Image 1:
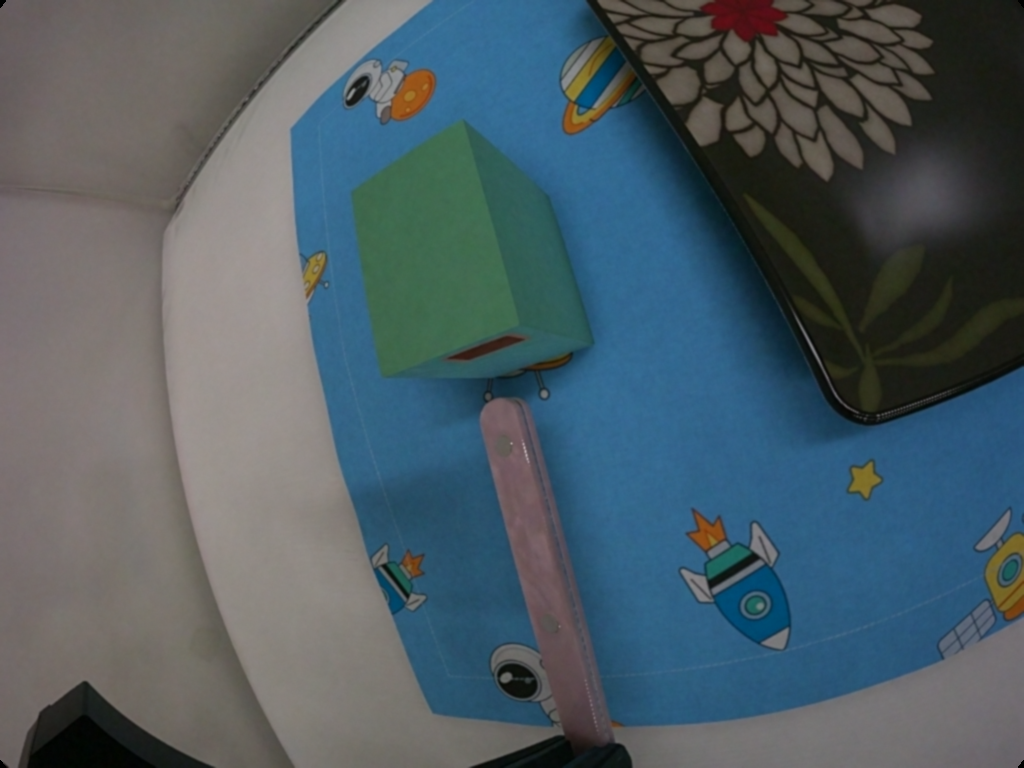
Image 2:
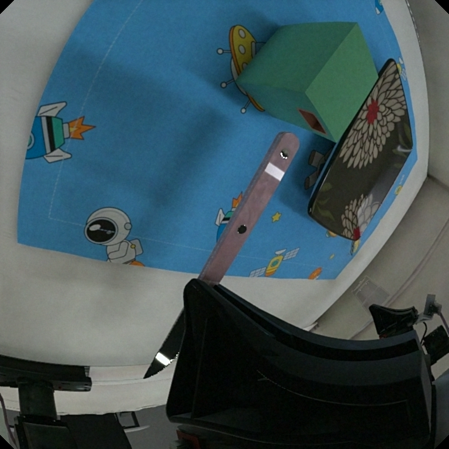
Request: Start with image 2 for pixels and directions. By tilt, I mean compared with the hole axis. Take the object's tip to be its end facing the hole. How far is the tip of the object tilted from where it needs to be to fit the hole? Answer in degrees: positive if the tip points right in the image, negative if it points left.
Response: -7°

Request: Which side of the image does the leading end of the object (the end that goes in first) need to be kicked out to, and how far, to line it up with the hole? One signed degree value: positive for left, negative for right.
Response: -7°

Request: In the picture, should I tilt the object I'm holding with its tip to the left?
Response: No

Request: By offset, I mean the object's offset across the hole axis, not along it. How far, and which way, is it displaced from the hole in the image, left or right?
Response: 5.3 mm left

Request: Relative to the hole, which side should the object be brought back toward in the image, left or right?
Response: Right

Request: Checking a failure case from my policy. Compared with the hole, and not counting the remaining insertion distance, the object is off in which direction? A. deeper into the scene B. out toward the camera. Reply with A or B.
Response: A

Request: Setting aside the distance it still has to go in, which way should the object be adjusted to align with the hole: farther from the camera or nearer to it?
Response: Nearer

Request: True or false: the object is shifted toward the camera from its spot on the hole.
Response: False

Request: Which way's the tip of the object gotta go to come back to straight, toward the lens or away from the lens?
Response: Toward

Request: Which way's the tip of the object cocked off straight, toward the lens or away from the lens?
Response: Away
